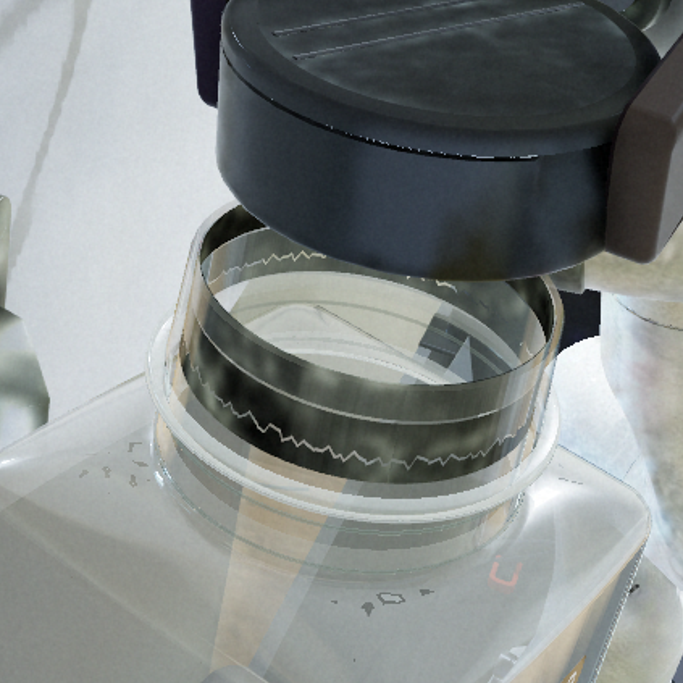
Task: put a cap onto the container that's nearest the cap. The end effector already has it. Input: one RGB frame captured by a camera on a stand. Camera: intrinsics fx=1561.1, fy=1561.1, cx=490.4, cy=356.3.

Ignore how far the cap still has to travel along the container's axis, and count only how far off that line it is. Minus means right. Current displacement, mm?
-3.0 mm
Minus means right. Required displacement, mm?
3.0 mm
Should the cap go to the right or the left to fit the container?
It should go to the left.
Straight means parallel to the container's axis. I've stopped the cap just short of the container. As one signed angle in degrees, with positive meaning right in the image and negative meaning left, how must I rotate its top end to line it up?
5°
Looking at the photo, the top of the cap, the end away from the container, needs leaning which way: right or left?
right
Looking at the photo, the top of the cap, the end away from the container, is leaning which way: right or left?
left
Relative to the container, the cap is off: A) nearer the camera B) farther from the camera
B
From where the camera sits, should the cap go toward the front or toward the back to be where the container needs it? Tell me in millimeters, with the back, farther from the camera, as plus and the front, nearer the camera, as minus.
-10.2 mm
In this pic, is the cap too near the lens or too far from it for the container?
Too far
